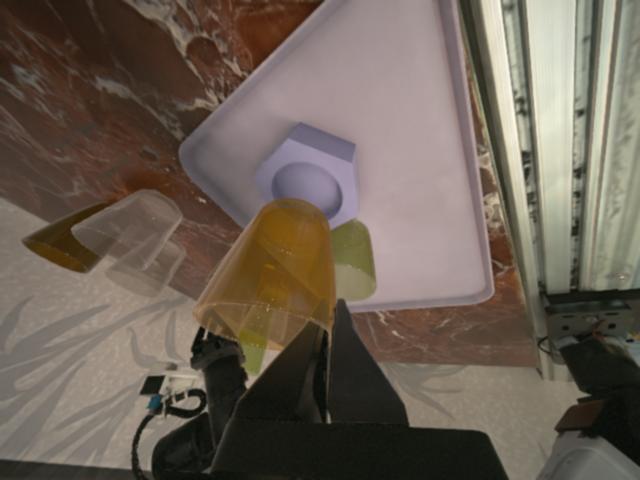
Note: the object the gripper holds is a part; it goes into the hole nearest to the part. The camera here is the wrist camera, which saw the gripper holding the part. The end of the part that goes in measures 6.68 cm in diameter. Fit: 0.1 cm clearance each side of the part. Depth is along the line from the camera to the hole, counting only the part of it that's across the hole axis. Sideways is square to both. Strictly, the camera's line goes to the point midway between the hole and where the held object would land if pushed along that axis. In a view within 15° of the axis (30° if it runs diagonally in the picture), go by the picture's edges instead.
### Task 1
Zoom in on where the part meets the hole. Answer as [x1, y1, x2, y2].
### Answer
[110, 50, 430, 370]
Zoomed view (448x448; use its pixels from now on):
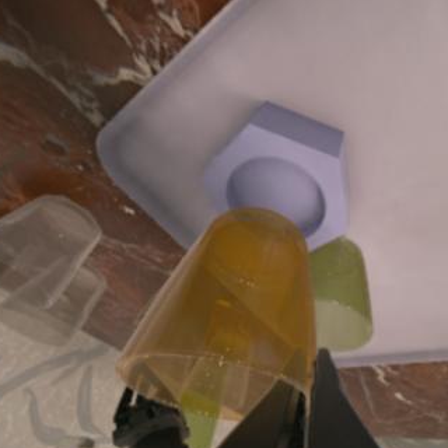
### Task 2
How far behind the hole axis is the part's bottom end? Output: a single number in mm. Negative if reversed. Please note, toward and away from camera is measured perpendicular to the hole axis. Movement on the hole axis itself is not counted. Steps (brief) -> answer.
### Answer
Leading end at (258, 243), hole at (274, 205)
Gap along the axis ≈ 30.7 mm
Pushed straight in, it lands at (271, 214)
Its miss has a component of 9.9 px away from the viewer
Scale that way ≈ 1.13 px/mm
Offset = 9.9 / 1.13 = 8.8 mm
Final answer: 8.8
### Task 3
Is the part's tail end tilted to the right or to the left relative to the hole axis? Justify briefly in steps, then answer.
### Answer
Leading end at (258, 243)
50 mm back along its center line: (241, 311)
If it were straight, that would be at (231, 308)
The difference has a component of 9.5 px to the right
At about 1.95 px/mm, that's 9.5 / 1.95 = 4.9 mm
Its tail end leans asin(4.9 / 50) = 6° that way, so its leading end points to the left
Final answer: Right
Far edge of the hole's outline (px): (261, 238)
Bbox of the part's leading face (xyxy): [211, 205, 305, 273]
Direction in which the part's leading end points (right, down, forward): [0.10, -0.75, 0.65]
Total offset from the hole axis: 8.8 mm
